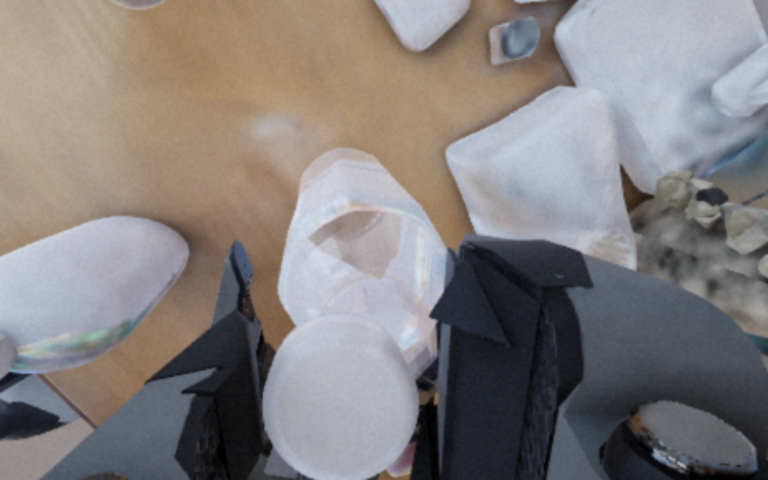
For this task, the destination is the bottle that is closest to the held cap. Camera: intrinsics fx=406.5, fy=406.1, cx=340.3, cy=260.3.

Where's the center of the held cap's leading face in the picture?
[339, 378]
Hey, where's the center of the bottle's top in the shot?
[391, 347]
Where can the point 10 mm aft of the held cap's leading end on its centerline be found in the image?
[340, 395]
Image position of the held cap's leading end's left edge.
[272, 390]
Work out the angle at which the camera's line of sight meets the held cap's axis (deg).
19
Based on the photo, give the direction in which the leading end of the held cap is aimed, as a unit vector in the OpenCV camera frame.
[-0.03, -0.05, 1.00]
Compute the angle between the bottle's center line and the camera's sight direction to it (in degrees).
34
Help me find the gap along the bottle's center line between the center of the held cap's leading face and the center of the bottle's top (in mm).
10.7
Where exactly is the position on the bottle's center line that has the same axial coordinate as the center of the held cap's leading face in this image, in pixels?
[399, 373]
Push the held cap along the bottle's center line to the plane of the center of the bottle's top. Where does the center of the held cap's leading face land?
[337, 351]
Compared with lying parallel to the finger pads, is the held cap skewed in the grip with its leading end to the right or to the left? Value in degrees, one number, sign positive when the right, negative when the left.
0
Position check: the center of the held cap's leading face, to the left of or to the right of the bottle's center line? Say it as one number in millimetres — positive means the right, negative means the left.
-13.3
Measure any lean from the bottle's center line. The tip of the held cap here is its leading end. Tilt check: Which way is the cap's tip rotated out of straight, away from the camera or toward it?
The tip is rotated 18° away from the camera.
